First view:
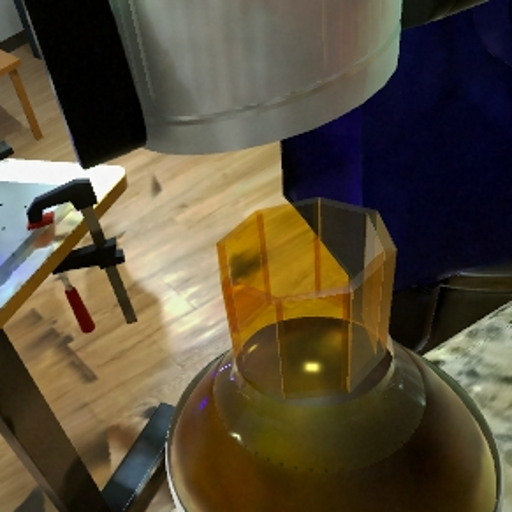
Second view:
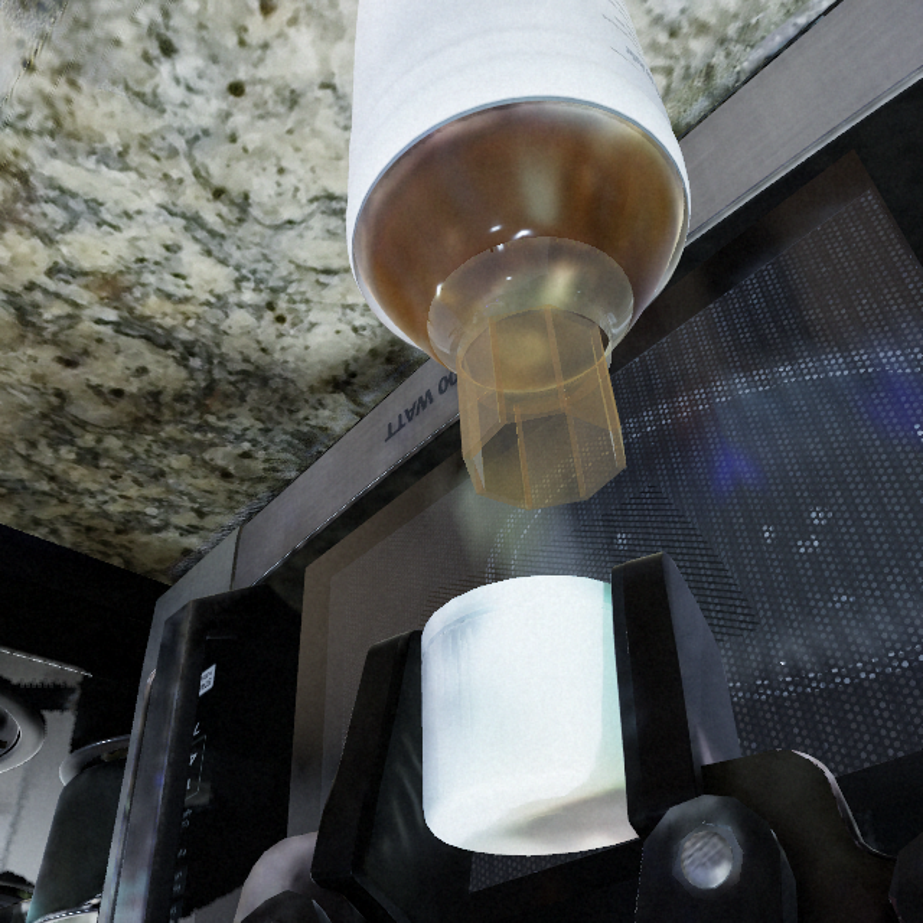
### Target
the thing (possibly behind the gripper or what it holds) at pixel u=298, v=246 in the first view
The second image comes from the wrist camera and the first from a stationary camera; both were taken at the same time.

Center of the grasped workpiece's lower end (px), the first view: (246, 85)
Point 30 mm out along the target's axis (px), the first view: (287, 33)
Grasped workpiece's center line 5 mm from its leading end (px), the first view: (241, 39)
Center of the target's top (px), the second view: (545, 461)
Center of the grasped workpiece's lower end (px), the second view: (534, 633)
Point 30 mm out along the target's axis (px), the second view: (572, 643)
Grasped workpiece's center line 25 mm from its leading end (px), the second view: (557, 826)
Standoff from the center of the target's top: 26.6 mm
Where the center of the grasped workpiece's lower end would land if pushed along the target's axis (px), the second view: (516, 476)
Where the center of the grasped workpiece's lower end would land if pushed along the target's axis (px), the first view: (265, 262)
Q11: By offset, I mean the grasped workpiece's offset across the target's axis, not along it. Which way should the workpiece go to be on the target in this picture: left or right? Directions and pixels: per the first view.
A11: right
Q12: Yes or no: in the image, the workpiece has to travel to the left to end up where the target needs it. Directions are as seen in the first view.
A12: No
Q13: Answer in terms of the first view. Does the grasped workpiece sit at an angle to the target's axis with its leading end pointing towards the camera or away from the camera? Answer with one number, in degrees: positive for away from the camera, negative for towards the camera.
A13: -0.6
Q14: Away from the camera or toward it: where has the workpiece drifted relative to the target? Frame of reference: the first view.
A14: Toward it
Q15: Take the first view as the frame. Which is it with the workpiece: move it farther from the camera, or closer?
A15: Move it farther from the camera, 2.8 mm.
